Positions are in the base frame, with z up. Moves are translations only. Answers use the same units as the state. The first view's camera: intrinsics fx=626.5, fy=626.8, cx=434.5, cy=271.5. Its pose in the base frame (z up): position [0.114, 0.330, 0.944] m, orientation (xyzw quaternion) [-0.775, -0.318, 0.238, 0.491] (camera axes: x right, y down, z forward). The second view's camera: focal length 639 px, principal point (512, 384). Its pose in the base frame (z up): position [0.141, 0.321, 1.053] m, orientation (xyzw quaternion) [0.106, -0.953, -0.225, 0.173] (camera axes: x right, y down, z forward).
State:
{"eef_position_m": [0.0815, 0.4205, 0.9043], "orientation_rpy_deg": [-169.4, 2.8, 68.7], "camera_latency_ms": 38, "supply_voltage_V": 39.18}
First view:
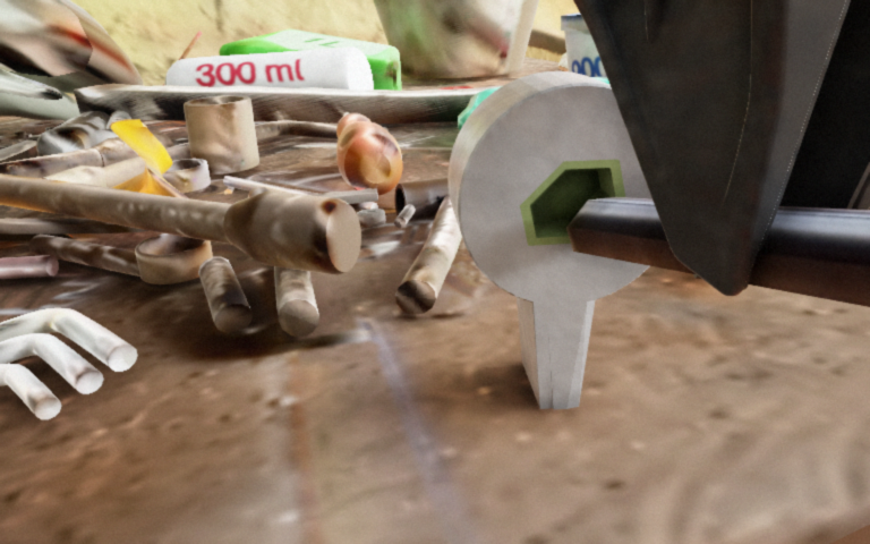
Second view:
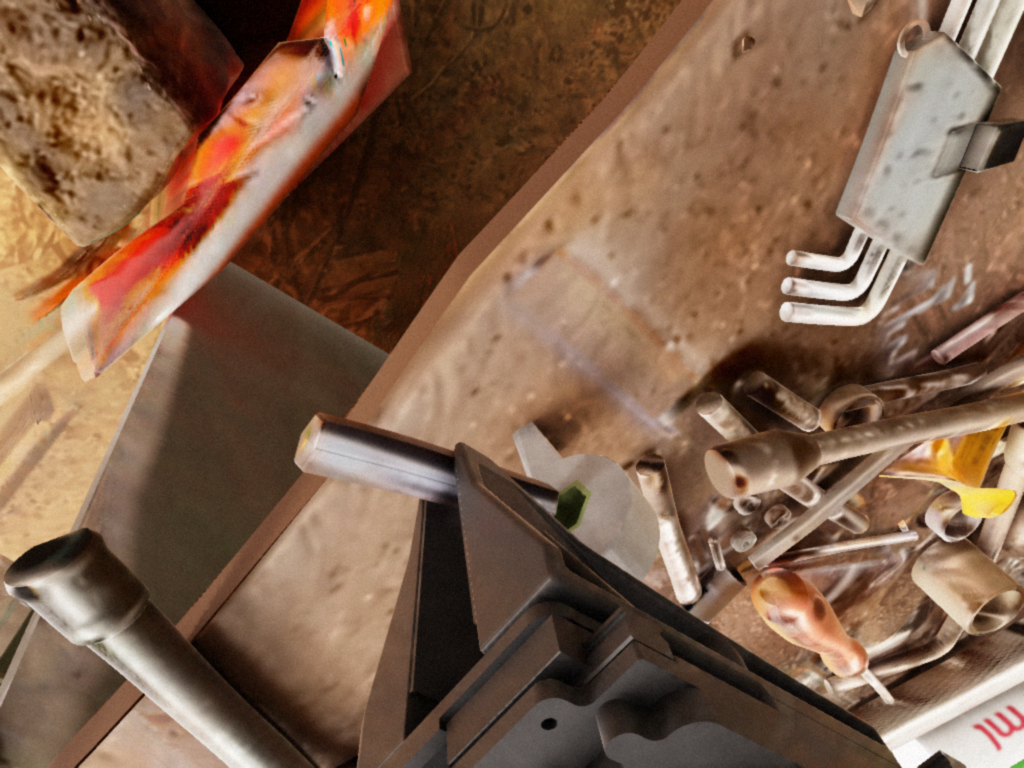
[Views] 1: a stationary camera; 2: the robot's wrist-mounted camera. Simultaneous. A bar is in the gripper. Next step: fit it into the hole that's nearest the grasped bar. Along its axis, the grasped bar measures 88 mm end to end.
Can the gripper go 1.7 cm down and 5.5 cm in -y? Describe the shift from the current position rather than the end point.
[0.0000, -0.0550, -0.0170]
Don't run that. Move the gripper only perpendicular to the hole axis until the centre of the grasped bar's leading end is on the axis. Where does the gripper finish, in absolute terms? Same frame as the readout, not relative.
[0.0794, 0.4179, 0.9081]
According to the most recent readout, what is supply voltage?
39.18 V
